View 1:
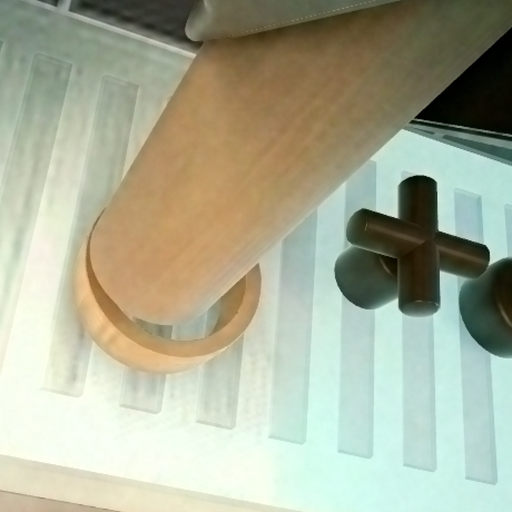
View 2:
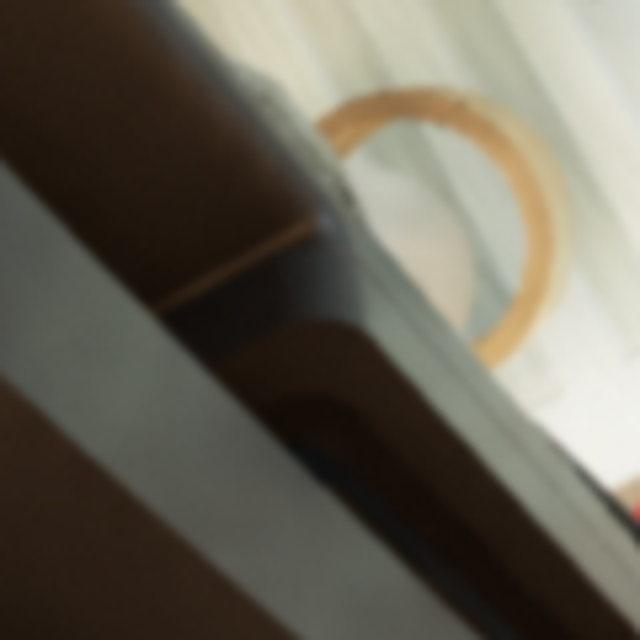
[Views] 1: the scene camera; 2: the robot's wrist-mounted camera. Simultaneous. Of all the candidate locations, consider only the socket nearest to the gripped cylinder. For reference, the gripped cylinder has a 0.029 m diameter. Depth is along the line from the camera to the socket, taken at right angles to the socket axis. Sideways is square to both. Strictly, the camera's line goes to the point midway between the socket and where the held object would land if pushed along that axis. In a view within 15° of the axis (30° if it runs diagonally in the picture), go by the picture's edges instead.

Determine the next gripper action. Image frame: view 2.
Tilt the gripped cylinder's tail end 9° toward the bottom of the picture and 4° away from the viewer, pivoting on its leading end. Move the gripped cylinder 2.4 mm toward the top of the picture and 5.5 mm toward the viewer. Then guide it straight in.
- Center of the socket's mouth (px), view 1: (176, 267)
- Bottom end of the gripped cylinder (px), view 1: (155, 262)
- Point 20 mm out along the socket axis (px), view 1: (212, 227)
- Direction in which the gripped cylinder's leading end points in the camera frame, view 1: [-0.37, 0.42, 0.83]
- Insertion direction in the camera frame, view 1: [-0.28, 0.31, 0.91]
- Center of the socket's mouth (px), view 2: (405, 243)
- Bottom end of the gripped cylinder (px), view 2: (367, 280)
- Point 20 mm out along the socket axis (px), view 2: (355, 264)
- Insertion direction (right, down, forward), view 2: [0.35, -0.05, 0.94]
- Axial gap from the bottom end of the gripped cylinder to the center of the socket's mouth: 3.6 mm
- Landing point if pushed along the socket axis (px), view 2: (376, 276)
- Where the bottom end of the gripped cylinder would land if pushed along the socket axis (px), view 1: (150, 268)
